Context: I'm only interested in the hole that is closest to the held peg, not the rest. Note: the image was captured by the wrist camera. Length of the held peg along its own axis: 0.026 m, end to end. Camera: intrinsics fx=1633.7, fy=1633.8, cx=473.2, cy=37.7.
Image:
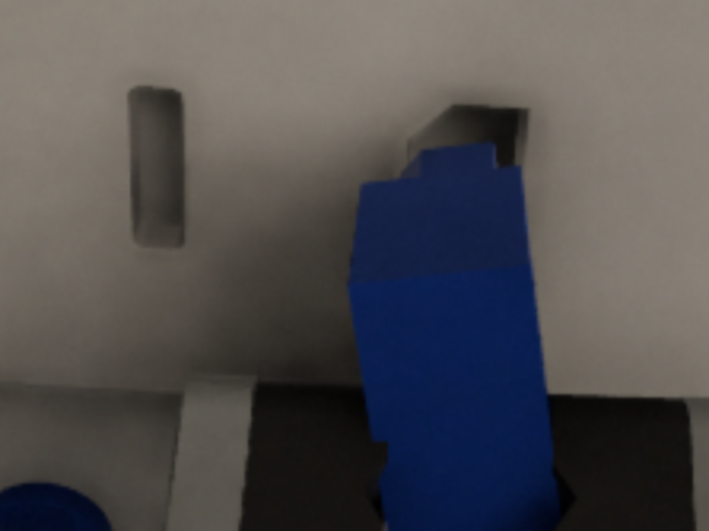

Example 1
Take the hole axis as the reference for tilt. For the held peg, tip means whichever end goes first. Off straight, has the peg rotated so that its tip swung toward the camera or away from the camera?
Away from the camera
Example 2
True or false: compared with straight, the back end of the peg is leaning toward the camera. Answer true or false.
true
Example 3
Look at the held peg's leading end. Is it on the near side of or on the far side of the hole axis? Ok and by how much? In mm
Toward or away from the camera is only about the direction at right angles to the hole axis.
2.2 mm to the near side
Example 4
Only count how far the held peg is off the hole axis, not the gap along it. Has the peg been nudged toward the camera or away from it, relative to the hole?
Toward it
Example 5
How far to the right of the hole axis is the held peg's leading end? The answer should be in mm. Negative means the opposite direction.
-0.5
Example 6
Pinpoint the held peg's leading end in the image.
(456, 237)
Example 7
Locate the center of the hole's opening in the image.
(463, 197)
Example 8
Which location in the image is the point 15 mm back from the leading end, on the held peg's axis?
(457, 327)
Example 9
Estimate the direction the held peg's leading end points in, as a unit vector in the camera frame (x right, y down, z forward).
[-0.01, -0.33, 0.94]
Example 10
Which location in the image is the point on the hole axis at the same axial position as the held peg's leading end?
(462, 259)
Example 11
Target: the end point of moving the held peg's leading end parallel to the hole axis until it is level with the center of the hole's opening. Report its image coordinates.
(458, 176)
